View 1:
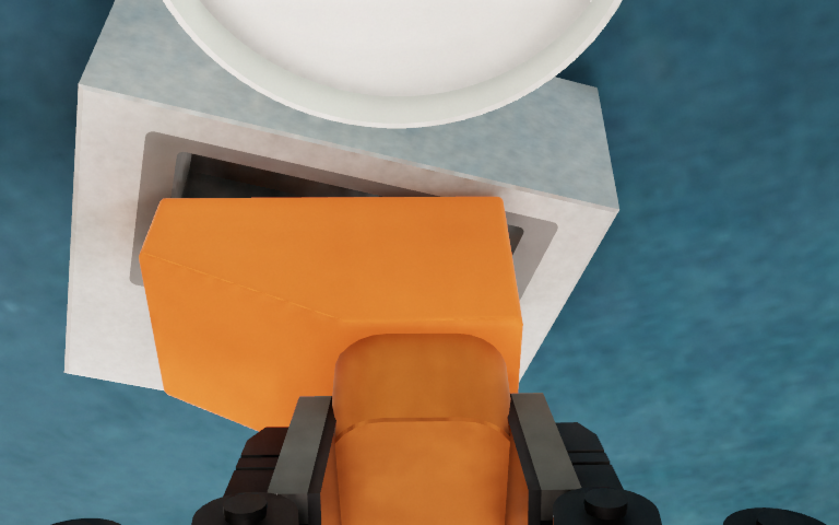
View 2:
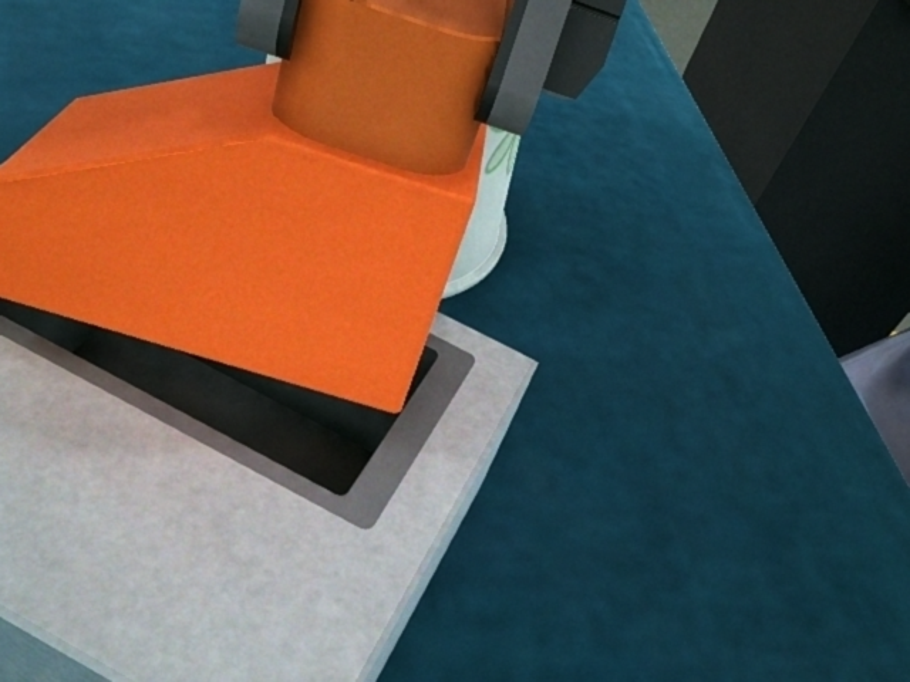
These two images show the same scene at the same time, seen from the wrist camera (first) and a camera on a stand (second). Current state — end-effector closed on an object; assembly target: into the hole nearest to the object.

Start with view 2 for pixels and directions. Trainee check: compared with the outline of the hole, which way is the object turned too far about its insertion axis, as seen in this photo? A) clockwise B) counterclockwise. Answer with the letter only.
B
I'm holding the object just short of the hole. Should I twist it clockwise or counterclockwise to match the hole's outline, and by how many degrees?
Clockwise, 16 degrees.
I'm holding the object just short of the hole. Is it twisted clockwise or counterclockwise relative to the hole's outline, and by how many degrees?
Counterclockwise, 16 degrees.
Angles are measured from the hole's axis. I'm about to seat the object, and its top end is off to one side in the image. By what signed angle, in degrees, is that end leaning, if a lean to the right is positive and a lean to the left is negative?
4°
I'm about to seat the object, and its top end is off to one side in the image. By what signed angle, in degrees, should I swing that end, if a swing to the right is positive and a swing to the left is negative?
-4°
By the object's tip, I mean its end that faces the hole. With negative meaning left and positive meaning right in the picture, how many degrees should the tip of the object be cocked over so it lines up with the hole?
4°
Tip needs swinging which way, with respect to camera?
Away from the camera.
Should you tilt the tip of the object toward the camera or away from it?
away
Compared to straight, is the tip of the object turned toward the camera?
Yes
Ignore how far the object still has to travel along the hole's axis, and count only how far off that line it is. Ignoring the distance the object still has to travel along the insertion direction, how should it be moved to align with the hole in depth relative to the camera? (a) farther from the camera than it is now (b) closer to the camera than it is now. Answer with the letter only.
b
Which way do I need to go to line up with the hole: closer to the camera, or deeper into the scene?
Closer to the camera.
